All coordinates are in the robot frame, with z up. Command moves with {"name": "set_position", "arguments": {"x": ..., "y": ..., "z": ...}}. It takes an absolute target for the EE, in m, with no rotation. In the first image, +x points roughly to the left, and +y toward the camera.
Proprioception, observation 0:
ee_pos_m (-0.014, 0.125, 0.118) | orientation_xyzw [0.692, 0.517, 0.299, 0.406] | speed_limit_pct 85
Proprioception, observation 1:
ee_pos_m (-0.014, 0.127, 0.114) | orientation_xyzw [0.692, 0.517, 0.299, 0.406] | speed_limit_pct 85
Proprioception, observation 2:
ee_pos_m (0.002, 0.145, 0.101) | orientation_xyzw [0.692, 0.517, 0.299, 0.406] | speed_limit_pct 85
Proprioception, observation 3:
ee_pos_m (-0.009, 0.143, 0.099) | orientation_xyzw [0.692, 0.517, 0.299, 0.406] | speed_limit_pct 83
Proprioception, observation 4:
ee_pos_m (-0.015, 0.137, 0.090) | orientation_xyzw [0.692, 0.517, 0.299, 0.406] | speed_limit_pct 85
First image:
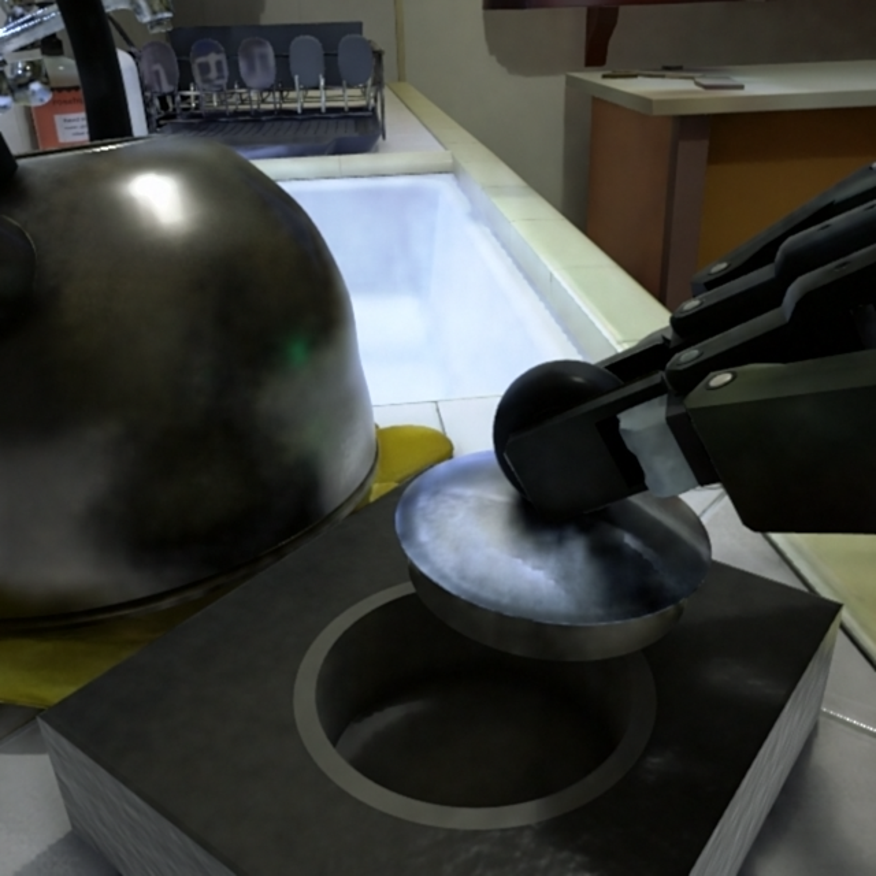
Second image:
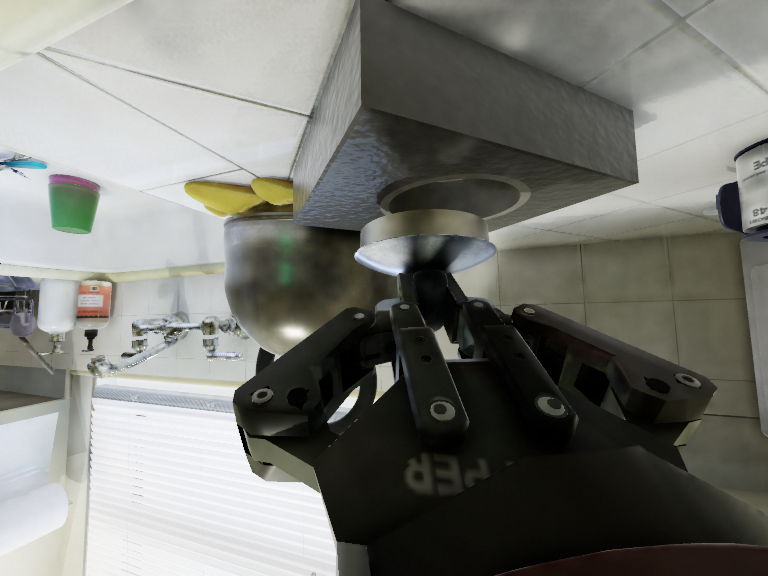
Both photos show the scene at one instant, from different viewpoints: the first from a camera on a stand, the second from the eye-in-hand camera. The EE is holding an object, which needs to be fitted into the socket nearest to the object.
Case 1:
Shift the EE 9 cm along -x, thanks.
{"name": "set_position", "arguments": {"x": -0.105, "y": 0.137, "z": 0.090}}
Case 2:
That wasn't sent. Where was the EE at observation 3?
(-0.009, 0.143, 0.099)
